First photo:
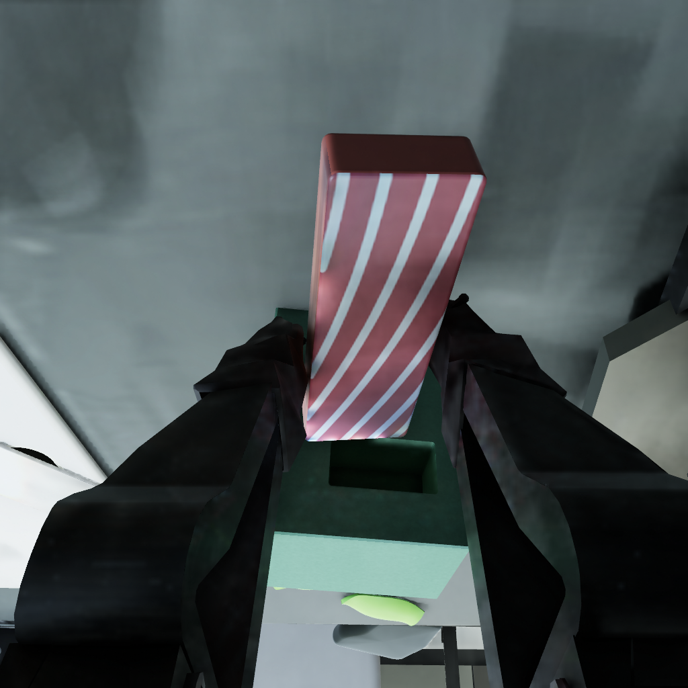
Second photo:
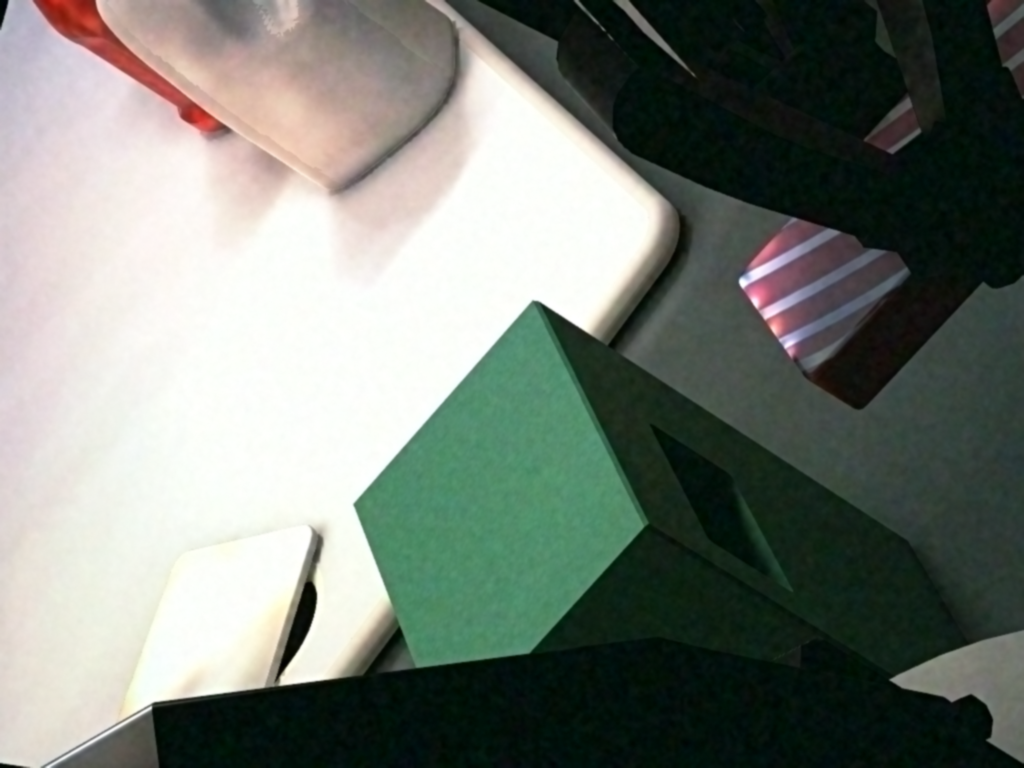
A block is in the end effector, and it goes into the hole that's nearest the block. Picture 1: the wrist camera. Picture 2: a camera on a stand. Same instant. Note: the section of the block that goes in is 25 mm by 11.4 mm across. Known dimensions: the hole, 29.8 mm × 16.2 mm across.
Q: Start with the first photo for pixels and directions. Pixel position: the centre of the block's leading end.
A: x=353, y=420
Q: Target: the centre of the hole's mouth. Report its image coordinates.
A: x=383, y=463
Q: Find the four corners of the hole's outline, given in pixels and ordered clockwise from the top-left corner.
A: x=331, y=433, x=435, y=442, x=438, y=494, x=328, y=485
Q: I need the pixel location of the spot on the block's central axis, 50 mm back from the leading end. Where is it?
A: x=381, y=273
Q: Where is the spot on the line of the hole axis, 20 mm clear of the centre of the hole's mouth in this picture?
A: x=395, y=424
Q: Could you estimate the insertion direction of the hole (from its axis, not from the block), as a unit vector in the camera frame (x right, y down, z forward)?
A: [-0.10, 0.63, 0.77]
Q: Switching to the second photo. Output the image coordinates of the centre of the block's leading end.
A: x=796, y=346
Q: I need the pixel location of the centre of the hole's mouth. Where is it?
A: x=720, y=506
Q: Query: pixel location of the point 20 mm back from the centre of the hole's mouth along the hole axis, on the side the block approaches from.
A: x=817, y=400
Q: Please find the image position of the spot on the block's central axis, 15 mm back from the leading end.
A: x=870, y=266
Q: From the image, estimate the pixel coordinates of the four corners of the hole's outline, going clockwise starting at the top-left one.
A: x=647, y=421, x=730, y=474, x=794, y=593, x=709, y=540
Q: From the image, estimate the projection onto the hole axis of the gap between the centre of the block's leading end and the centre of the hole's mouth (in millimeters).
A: 22 mm
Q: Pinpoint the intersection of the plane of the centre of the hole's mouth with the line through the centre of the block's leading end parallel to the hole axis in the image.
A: x=692, y=460
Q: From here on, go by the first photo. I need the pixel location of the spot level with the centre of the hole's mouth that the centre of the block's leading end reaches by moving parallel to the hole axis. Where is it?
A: x=344, y=463
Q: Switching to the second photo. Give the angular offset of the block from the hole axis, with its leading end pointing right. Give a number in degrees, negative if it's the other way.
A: -1
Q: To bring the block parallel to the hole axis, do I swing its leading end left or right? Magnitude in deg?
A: right, 1°
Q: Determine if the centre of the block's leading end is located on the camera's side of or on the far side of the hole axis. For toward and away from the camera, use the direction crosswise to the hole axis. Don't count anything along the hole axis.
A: far side
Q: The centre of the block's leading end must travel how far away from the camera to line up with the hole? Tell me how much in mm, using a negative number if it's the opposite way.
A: -8
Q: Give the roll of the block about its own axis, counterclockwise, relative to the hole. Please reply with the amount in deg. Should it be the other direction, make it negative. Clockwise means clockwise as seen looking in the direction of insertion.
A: 9
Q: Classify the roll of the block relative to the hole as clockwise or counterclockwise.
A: counterclockwise
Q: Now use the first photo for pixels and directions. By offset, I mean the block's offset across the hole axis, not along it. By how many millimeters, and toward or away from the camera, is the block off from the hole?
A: 3 mm toward the camera.
